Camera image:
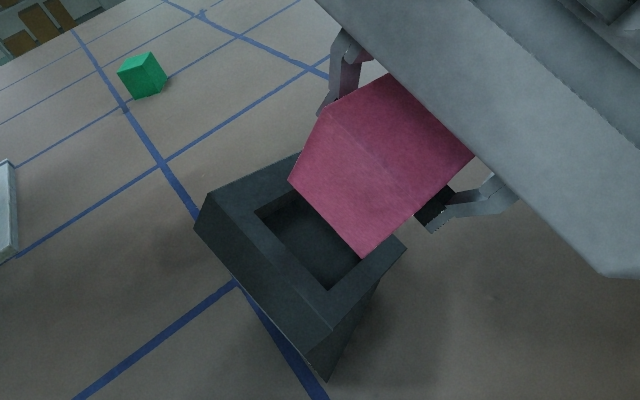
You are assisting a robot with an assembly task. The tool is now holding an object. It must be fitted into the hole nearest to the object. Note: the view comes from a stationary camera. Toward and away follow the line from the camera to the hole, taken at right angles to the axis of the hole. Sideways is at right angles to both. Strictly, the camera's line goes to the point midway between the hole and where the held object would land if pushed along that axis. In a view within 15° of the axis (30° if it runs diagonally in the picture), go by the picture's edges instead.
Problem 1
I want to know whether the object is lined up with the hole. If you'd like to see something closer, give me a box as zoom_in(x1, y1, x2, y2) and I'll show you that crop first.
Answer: zoom_in(170, 50, 470, 350)
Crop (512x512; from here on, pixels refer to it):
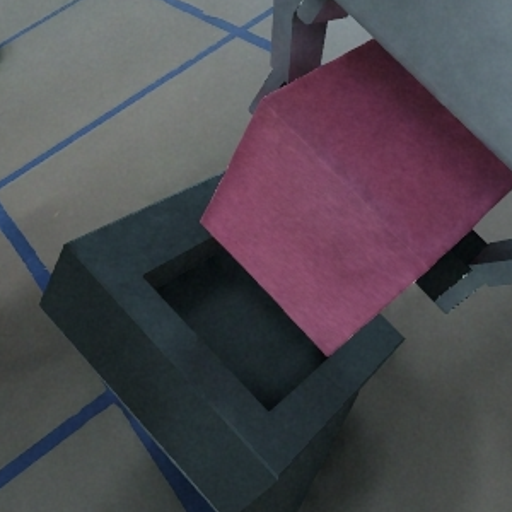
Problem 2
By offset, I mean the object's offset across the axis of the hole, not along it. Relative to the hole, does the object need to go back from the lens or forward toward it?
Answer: Forward toward the lens, 5 mm.
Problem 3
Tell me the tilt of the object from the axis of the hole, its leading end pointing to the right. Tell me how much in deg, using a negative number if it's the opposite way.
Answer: 1
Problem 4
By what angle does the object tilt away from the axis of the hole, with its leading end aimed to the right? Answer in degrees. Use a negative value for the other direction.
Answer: 1
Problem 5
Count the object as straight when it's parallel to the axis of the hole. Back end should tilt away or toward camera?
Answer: away
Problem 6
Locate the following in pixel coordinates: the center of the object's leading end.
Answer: x=320, y=244
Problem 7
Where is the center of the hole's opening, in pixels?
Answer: x=259, y=303
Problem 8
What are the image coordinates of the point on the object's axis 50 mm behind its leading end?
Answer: x=393, y=150
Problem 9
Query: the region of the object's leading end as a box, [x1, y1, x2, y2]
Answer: [198, 147, 430, 361]
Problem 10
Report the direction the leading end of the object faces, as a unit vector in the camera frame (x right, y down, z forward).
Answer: [-0.32, 0.49, 0.81]
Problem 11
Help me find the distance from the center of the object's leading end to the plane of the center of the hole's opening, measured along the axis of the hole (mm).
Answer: 35 mm
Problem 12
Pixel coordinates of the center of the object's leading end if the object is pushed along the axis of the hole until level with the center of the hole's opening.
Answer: x=272, y=302
